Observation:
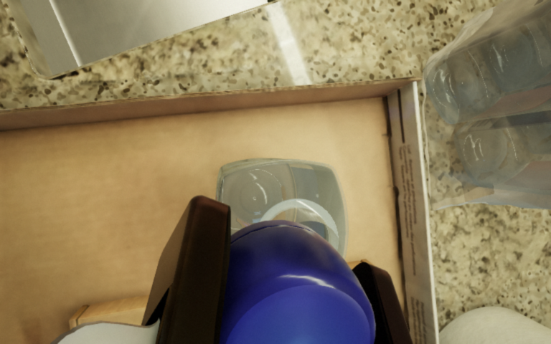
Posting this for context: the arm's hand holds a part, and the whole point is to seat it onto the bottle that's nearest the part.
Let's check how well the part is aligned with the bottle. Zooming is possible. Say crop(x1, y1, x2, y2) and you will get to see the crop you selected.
crop(100, 54, 390, 344)
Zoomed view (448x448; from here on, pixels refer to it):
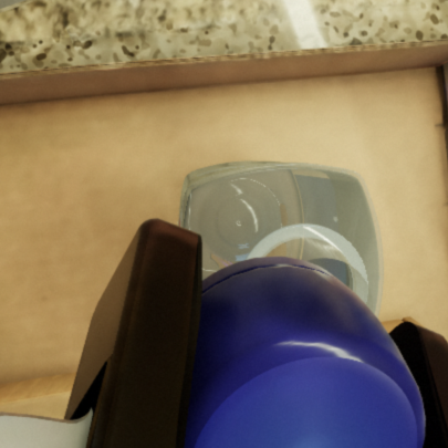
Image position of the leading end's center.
(263, 351)
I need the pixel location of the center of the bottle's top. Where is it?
(322, 311)
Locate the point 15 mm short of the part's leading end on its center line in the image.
(290, 419)
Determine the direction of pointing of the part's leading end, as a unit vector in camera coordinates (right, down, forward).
[-0.23, -0.25, 0.94]
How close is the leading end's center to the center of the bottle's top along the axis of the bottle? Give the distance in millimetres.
36 mm
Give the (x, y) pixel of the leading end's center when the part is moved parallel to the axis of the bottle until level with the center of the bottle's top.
(238, 291)
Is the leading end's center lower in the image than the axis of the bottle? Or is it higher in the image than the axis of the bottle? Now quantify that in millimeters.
higher, 5 mm
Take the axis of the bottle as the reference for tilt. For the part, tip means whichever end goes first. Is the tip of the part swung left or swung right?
It's swung left.
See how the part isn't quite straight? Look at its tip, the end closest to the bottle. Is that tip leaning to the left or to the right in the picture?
Left
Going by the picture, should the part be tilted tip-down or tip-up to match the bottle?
tip-down
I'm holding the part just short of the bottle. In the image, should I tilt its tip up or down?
Down
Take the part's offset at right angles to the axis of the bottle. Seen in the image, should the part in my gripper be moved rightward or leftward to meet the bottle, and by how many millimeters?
Rightward, 18 mm
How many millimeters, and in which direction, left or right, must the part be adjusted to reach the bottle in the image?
18 mm, right
